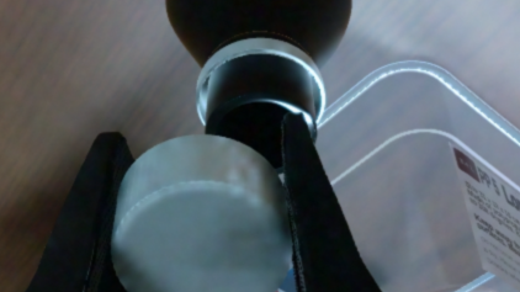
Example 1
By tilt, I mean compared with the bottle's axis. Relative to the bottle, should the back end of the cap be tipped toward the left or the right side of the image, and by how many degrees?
Toward the left side, 3 degrees
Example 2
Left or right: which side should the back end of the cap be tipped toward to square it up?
Left
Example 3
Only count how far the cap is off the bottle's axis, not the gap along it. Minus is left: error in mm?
-11.3 mm
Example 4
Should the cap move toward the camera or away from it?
away
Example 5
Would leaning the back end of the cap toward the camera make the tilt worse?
Yes
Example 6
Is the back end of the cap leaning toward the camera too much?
Yes
